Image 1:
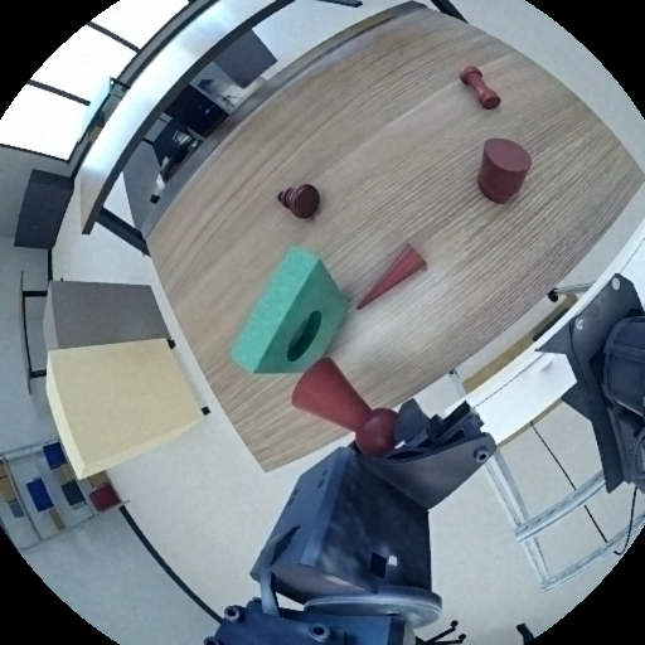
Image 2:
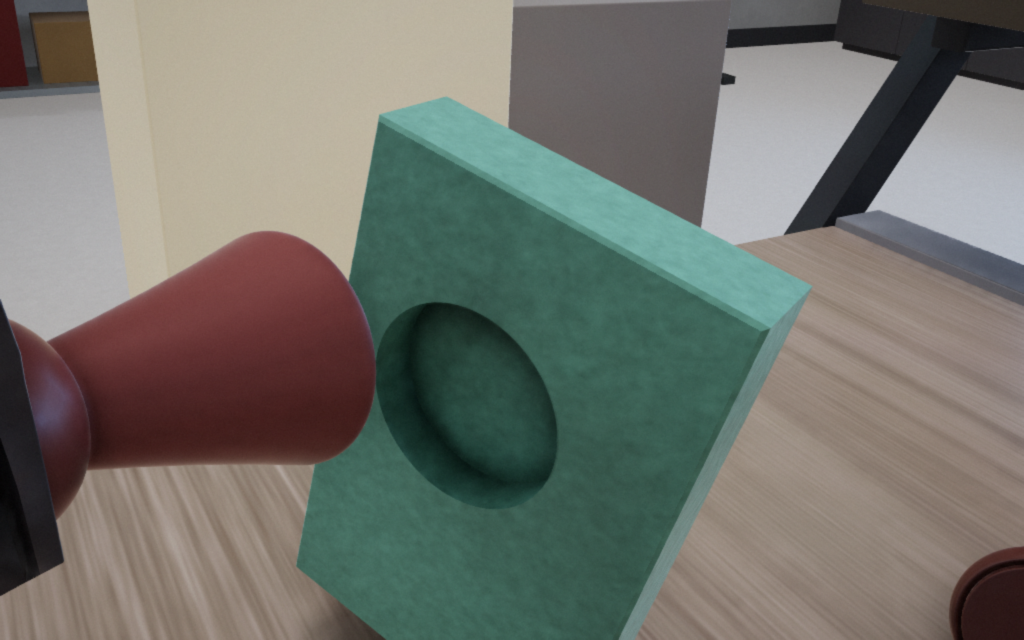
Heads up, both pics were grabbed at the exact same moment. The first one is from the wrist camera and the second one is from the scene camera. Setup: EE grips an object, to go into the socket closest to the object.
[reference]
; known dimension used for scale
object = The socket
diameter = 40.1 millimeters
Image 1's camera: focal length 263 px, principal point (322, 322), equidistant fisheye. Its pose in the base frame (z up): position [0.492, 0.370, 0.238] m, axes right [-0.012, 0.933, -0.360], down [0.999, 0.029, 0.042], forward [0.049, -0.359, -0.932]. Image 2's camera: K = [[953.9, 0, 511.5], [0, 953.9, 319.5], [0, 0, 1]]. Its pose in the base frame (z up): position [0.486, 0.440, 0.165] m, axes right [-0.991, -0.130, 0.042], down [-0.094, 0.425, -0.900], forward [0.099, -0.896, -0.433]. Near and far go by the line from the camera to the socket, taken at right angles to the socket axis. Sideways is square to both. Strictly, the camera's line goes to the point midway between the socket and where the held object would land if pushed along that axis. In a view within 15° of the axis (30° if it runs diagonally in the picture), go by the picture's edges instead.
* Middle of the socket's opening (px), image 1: (305, 336)
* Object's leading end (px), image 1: (310, 381)
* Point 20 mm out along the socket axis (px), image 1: (329, 351)
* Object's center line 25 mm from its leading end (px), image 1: (342, 404)
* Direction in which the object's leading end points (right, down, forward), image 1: [-0.77, -0.48, 0.42]
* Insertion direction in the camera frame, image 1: [-0.83, -0.47, 0.30]
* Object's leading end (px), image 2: (293, 346)
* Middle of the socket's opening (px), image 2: (461, 408)
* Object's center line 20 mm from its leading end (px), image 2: (192, 377)
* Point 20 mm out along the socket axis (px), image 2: (387, 459)
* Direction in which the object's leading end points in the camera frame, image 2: [0.55, -0.21, 0.81]
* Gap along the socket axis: 21 mm
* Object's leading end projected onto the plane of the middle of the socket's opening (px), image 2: (379, 303)
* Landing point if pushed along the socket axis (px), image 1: (283, 363)
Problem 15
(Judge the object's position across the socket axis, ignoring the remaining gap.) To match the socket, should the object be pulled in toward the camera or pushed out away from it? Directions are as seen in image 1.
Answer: Pushed out
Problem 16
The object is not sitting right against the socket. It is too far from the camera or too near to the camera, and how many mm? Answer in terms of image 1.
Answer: Too near to the camera, by 7 mm.
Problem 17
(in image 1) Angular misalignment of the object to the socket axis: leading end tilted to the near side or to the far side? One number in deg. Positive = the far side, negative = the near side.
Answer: 7
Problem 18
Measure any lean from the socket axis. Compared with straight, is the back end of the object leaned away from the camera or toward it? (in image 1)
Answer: Toward the camera
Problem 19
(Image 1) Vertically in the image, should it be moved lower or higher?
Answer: Higher
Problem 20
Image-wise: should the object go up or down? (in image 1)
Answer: Up
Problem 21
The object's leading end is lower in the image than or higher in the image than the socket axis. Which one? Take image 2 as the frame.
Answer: Higher
